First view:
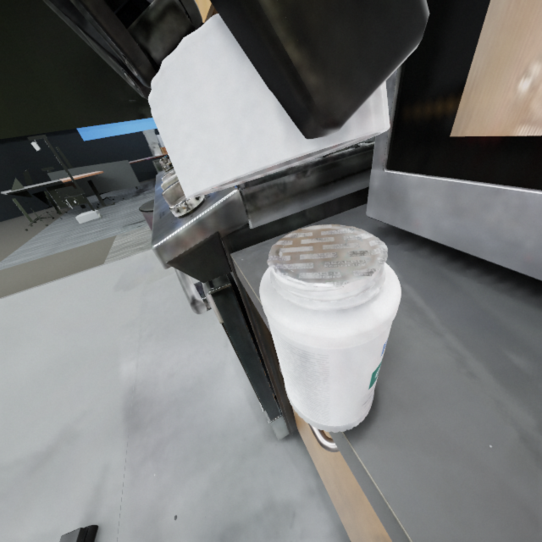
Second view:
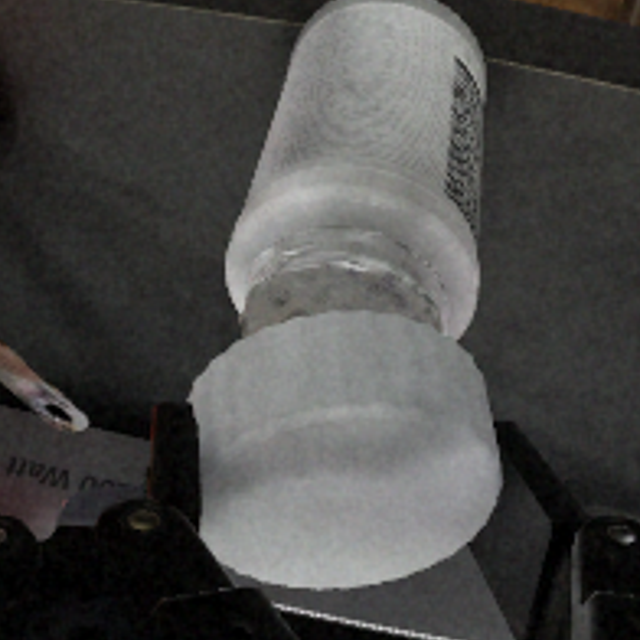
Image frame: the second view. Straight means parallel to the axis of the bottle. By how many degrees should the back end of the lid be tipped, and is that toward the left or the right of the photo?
14°, toward the left.
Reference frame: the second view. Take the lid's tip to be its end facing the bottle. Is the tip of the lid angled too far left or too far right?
Too far left
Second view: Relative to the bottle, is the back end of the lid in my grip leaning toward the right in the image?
Yes
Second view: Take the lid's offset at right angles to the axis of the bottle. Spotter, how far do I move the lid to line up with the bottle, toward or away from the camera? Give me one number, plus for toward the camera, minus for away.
-11.8 mm
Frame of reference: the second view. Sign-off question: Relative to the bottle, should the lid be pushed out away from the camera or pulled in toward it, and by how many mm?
Out away from the camera, 11.8 mm
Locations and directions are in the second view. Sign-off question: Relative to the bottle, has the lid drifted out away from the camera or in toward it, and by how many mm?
In toward the camera, 11.8 mm
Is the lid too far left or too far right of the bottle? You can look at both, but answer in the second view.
right
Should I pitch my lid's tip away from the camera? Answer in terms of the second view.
No.
